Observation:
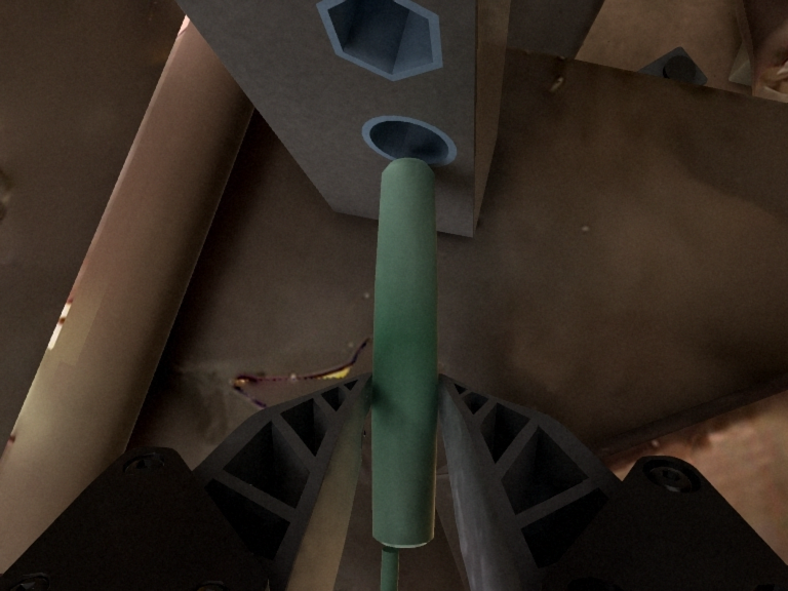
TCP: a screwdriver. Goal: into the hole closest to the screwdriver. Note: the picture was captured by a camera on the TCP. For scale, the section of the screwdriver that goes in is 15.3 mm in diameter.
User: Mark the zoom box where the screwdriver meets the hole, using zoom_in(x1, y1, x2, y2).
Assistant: zoom_in(280, 50, 580, 350)
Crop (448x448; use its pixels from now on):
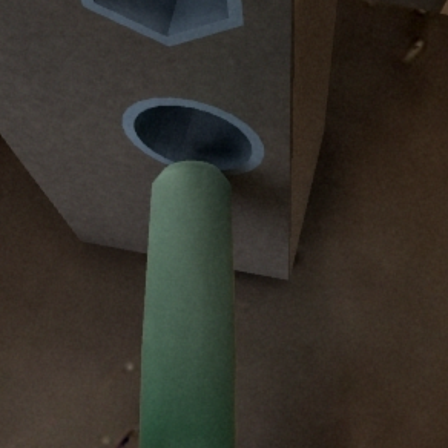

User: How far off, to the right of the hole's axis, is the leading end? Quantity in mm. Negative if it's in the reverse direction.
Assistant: 1.1

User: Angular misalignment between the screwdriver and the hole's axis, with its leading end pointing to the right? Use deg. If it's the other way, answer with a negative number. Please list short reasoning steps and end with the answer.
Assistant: Leading end at (191, 169)
30 mm back along its center line: (188, 333)
If it were straight, that would be at (149, 329)
The difference has a component of 38.5 px to the right
At about 5.87 px/mm, that's 38.5 / 5.87 = 6.6 mm
Its back end leans asin(6.6 / 30) = 13° that way, so its leading end points to the left
Final answer: -13

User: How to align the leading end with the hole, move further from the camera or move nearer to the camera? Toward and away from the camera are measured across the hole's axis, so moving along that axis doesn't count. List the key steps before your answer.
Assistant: Leading end at (191, 169), hole at (192, 140)
Gap along the axis ≈ 0.9 mm
Pushed straight in, it lands at (192, 164)
Its miss has a component of 23.4 px further from the camera
Scale that way ≈ 2.67 px/mm
Offset = 23.4 / 2.67 = 8.8 mm
Final answer: Nearer

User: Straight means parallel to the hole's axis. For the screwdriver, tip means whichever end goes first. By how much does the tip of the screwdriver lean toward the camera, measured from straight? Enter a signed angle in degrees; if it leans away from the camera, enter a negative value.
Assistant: -2°

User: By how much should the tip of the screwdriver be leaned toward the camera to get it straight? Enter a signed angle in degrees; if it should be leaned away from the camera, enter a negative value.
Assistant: 2°

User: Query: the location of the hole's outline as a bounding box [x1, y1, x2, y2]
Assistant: [133, 105, 252, 170]

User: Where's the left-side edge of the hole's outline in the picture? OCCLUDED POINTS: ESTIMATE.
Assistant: (133, 123)

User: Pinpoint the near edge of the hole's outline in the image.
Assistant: (200, 109)
